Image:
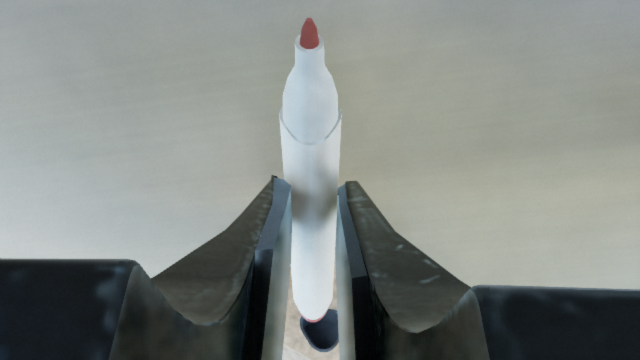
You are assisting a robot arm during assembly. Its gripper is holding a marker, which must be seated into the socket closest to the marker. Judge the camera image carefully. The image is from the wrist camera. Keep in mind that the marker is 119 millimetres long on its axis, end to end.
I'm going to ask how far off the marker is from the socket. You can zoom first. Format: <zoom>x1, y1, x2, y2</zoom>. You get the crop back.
<zoom>250, 220, 390, 360</zoom>
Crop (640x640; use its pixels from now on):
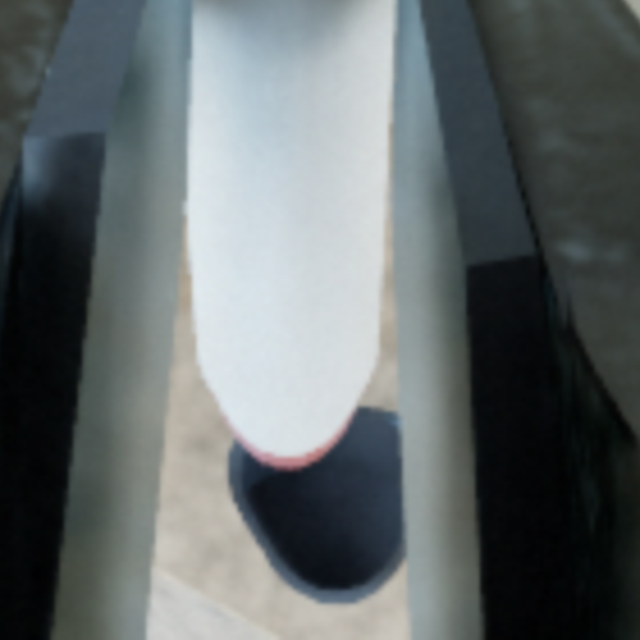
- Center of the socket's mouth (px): (334, 493)
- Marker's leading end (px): (288, 400)
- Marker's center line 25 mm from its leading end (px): (286, 243)
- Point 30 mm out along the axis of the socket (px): (359, 343)
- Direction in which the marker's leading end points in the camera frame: [0.00, 0.56, 0.83]
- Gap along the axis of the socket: 32.2 mm
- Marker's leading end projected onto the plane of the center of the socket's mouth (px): (268, 557)
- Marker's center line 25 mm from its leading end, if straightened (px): (307, 247)
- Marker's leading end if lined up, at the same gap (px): (362, 331)
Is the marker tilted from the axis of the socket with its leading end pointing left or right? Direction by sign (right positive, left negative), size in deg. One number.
3
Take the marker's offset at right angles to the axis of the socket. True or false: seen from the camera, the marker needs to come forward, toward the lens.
False
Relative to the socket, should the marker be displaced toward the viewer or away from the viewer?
Away from the viewer
